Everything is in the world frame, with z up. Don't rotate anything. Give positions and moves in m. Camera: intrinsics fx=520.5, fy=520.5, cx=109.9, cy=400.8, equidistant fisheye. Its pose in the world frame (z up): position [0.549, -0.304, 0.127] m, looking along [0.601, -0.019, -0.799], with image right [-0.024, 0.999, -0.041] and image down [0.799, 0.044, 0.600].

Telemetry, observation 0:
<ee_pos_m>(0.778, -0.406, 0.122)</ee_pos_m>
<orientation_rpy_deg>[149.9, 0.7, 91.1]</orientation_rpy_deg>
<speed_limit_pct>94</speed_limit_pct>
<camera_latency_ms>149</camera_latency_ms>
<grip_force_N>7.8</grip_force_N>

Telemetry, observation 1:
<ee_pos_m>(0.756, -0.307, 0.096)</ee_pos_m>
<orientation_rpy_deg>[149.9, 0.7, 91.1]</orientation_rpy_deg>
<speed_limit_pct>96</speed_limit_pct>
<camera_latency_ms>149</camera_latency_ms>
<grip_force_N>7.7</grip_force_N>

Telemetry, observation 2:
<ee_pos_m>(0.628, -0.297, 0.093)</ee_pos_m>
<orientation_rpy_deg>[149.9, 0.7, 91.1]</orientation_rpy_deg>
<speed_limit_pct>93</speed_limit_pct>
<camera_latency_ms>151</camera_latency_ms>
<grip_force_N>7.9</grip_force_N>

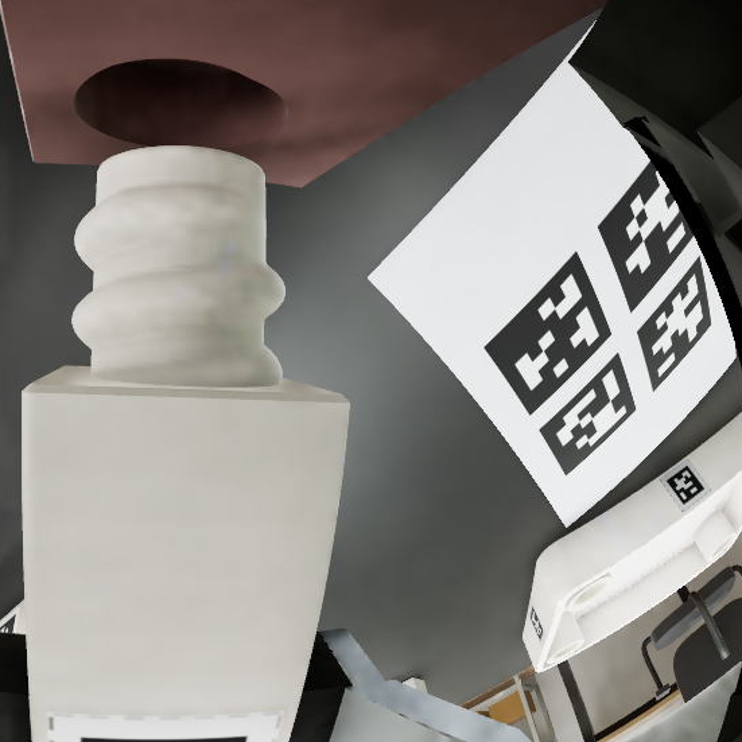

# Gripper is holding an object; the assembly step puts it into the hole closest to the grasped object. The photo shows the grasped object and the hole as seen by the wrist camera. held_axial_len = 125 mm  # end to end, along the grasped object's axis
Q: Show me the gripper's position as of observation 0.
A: (0.778, -0.406, 0.122)

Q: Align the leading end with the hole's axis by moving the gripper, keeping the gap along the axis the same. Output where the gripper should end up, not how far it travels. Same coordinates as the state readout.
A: (0.627, -0.297, 0.095)

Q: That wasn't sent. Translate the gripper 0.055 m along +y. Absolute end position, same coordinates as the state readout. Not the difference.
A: (0.628, -0.242, 0.093)
